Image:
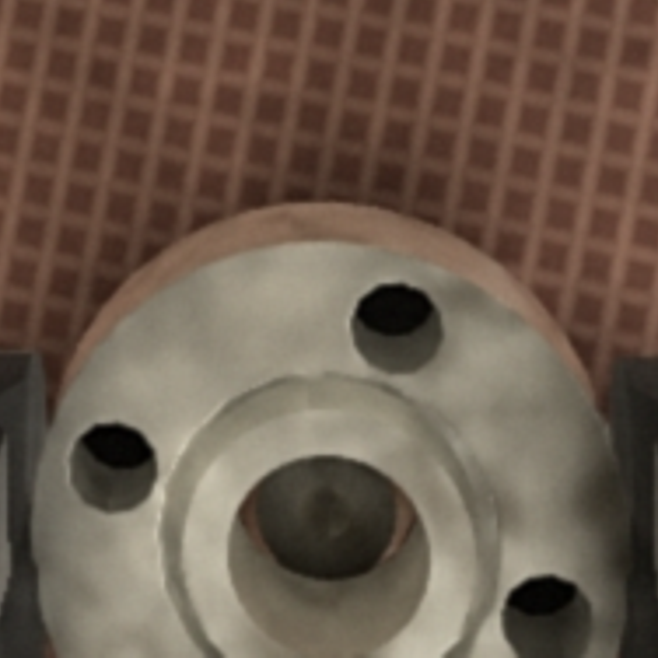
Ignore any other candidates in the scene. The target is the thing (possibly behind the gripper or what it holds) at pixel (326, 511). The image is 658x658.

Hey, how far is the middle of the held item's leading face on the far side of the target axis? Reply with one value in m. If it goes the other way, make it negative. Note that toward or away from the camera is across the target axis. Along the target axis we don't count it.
-0.0022
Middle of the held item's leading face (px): [327, 485]
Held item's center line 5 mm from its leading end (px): [328, 544]
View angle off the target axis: 30 degrees
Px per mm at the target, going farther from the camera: 18.8
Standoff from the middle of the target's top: 0.0014 m
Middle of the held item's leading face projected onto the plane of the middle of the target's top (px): [326, 470]
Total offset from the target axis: 0.0022 m
